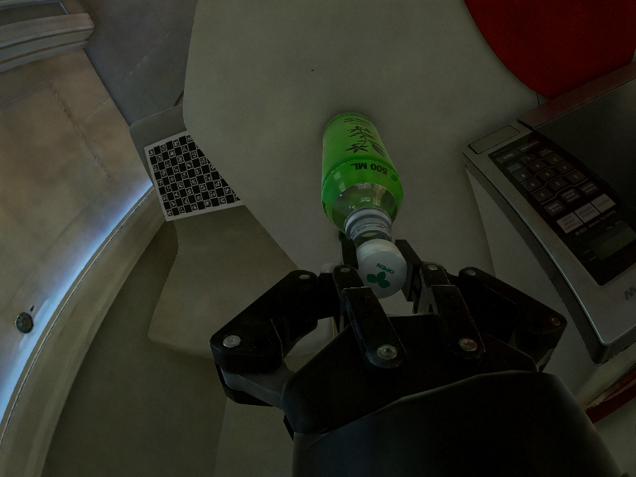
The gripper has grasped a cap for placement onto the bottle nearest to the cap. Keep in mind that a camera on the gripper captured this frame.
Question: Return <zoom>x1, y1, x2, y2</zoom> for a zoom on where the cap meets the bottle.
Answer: <zoom>330, 210, 430, 310</zoom>
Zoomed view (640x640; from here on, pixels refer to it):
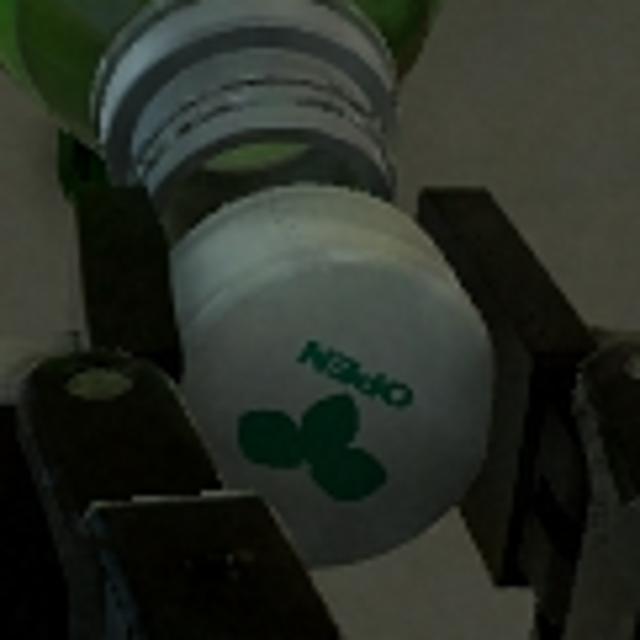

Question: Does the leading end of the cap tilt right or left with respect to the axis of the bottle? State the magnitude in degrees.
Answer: Left, 5 degrees

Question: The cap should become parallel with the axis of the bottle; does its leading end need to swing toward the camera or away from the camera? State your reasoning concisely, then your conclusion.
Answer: If it were straight, the cap would be seen about 45° from end-on
It's seen about 25° from end-on
Its back end leans 45 - 25 = 20° toward the camera, so its leading end points away from the camera
Answer: Toward
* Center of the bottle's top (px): [269, 229]
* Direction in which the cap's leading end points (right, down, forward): [0.03, -0.31, 0.95]
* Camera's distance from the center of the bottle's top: 17.6 cm
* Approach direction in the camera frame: [0.03, -0.63, 0.77]
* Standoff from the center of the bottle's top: 15.0 mm
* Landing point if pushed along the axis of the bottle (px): [279, 227]
